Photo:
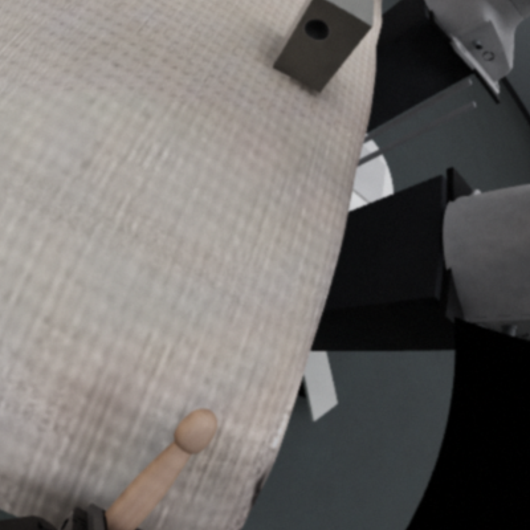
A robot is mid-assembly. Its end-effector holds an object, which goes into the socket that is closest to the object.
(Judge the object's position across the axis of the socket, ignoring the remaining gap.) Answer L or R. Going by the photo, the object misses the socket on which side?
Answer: R

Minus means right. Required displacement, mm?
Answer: 7.2 mm

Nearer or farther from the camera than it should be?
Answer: farther

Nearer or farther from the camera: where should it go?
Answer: nearer

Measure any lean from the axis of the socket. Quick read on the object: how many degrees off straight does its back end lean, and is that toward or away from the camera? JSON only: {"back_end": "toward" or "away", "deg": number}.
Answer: {"back_end": "away", "deg": 11}

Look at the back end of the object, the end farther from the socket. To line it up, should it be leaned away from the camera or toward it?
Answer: Toward it

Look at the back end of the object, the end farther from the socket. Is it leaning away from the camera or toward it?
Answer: Away

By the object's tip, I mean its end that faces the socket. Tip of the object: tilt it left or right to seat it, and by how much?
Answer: Left by 17°

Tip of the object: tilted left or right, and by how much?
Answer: Right by 17°

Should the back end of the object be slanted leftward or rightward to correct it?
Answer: It should be slanted rightward.
